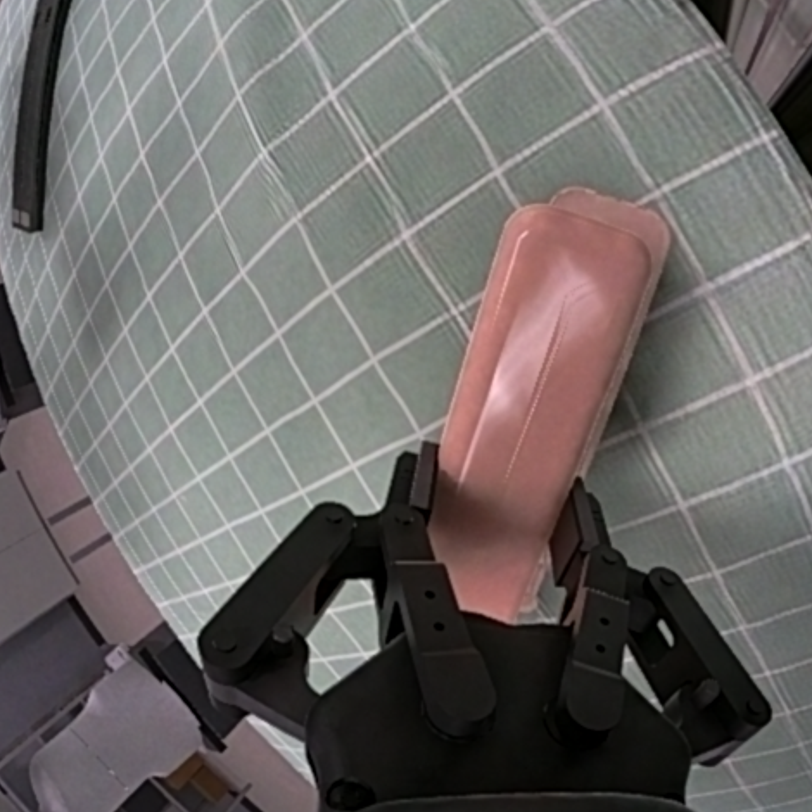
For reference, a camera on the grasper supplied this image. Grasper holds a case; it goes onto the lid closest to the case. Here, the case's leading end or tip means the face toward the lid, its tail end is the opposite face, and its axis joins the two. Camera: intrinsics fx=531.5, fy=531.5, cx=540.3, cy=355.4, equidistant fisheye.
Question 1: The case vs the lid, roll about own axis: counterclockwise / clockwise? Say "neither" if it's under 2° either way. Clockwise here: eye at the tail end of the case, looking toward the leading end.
neither
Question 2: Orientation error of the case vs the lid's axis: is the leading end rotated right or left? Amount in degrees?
22° left
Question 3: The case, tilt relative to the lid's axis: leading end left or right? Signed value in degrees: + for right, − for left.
-22
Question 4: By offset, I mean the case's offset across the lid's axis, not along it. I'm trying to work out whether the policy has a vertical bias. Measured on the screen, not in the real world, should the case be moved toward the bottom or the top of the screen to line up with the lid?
Top
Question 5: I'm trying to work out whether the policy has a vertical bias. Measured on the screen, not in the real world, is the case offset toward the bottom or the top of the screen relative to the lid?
Bottom
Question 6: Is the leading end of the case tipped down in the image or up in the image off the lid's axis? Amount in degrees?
3° up
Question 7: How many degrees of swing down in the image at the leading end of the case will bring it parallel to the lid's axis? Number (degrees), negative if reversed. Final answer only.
3
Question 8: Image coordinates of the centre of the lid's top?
[541, 435]
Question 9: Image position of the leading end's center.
[494, 480]
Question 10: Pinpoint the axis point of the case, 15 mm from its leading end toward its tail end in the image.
[496, 503]
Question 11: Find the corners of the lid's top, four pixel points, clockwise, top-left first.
[556, 178], [684, 220], [531, 615], [443, 576]
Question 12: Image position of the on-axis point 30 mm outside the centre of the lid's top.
[519, 467]
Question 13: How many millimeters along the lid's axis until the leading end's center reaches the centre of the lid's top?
34.9 mm
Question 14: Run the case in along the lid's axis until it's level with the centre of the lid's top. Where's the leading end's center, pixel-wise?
[523, 441]
